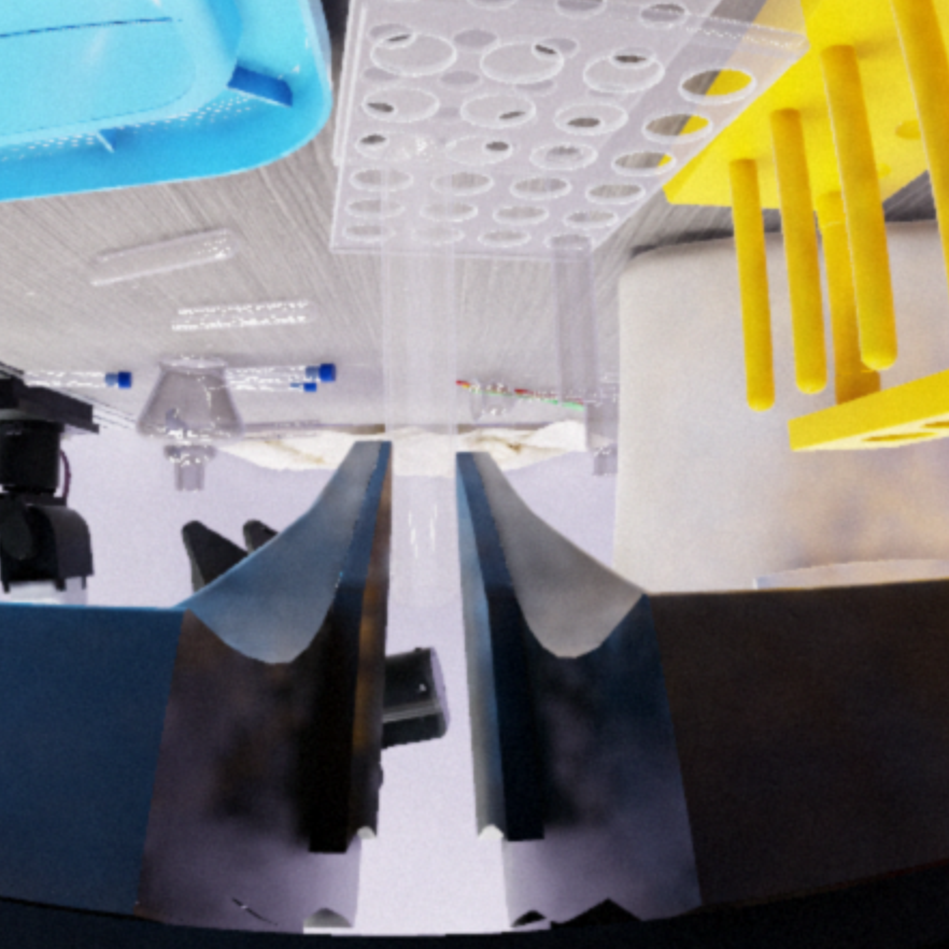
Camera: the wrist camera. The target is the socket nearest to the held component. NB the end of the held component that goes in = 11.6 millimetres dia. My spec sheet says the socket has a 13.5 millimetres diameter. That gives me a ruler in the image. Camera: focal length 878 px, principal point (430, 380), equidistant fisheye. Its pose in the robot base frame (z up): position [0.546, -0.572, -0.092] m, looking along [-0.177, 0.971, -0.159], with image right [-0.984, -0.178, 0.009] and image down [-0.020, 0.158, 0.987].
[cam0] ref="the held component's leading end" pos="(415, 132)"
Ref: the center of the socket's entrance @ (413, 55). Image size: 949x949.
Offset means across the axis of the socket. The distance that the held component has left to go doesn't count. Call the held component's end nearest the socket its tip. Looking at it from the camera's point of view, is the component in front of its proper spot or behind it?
behind
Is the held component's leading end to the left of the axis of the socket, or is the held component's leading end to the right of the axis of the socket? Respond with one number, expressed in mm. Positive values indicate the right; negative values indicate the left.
0.2
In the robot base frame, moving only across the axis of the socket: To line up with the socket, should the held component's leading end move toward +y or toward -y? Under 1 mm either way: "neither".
-y
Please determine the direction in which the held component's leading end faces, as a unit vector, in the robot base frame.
[0.06, -0.25, -0.97]
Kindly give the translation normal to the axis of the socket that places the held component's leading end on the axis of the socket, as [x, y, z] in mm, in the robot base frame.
[0.5, -1.6, 0.0]
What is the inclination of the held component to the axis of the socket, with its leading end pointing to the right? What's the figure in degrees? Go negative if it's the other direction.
-1
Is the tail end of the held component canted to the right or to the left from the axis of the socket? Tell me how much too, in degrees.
right, 1°
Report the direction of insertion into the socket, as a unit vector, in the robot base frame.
[0.00, 0.00, -1.00]
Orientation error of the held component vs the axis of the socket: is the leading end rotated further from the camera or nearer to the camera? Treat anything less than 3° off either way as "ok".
nearer
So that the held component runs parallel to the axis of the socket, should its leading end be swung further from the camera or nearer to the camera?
further
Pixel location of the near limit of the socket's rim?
(413, 34)
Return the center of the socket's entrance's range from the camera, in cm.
15.1 cm
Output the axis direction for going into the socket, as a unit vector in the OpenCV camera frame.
[-0.01, -0.99, 0.16]
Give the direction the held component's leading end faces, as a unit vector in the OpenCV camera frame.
[-0.02, -0.99, -0.10]
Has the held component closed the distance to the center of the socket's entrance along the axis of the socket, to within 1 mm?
no
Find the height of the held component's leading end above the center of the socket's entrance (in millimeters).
13.7 mm
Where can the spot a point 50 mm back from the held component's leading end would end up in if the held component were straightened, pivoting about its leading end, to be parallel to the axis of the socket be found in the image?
(416, 438)
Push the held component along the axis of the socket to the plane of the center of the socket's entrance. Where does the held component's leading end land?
(415, 60)
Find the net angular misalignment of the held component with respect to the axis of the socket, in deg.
15°
